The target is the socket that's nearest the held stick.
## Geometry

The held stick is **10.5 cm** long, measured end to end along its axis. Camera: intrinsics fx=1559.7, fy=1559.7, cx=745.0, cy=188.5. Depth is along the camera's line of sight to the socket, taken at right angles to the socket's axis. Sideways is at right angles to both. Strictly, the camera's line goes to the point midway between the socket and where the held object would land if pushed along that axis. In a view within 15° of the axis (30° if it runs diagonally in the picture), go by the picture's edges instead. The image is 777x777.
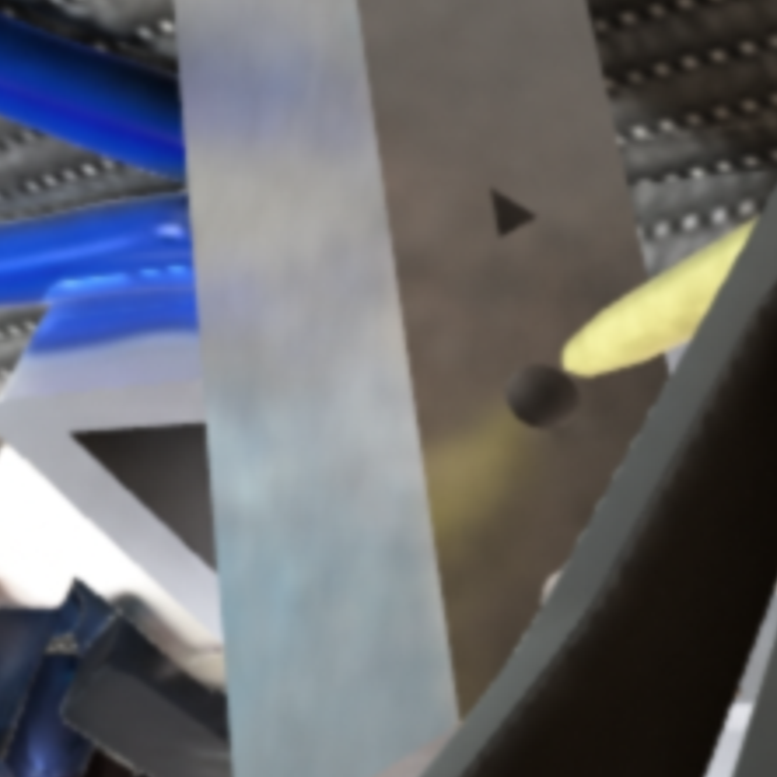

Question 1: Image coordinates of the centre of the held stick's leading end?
[570, 364]
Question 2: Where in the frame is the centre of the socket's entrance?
[542, 396]
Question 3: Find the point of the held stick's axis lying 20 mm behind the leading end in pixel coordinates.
[686, 300]
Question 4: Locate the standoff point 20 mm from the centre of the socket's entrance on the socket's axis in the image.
[670, 286]
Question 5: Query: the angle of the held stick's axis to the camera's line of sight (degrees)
28°
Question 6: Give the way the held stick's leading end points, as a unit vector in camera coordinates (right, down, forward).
[-0.50, 0.31, 0.81]
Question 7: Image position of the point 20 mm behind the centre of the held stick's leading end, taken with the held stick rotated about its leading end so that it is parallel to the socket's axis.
[704, 247]
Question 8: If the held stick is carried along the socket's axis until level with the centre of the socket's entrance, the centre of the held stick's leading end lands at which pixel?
[542, 388]
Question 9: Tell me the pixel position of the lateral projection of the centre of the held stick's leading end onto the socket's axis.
[571, 372]
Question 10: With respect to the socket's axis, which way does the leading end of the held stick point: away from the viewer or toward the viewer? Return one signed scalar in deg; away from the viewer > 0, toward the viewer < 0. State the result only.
12
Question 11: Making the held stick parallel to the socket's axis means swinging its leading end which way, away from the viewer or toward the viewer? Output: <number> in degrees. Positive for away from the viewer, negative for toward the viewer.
-12
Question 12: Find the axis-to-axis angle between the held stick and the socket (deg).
14°
